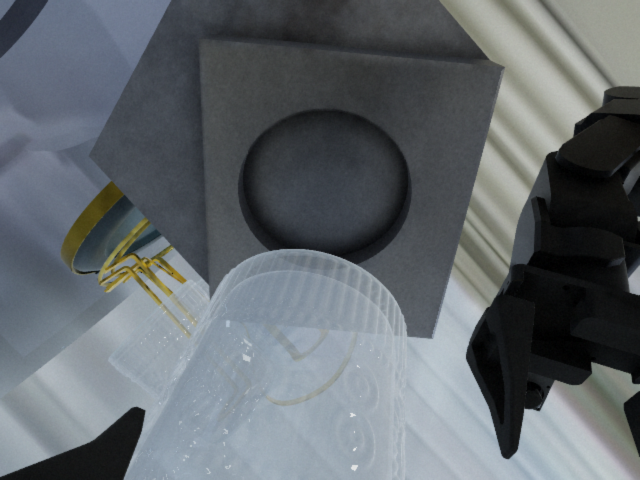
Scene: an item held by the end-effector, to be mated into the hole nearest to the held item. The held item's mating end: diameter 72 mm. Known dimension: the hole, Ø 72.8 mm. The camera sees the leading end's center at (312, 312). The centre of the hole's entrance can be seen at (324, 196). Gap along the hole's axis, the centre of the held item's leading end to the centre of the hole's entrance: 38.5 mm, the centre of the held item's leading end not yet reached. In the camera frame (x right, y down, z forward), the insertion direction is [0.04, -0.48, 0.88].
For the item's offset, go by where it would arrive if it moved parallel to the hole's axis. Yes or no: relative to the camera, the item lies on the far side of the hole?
Yes
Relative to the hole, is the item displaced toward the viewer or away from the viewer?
Away from the viewer
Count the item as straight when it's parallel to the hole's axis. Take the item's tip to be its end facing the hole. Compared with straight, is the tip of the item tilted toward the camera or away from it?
The tip is tilted 12° toward the camera.
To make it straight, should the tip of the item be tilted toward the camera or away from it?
The tip should be tilted 12° away from the camera.
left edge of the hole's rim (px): (237, 189)
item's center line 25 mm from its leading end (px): (296, 368)
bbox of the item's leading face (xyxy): [228, 246, 400, 365]
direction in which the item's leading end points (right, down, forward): [0.19, -0.64, 0.74]
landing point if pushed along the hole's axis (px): (316, 259)
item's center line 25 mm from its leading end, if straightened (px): (308, 359)
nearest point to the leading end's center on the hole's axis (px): (320, 240)
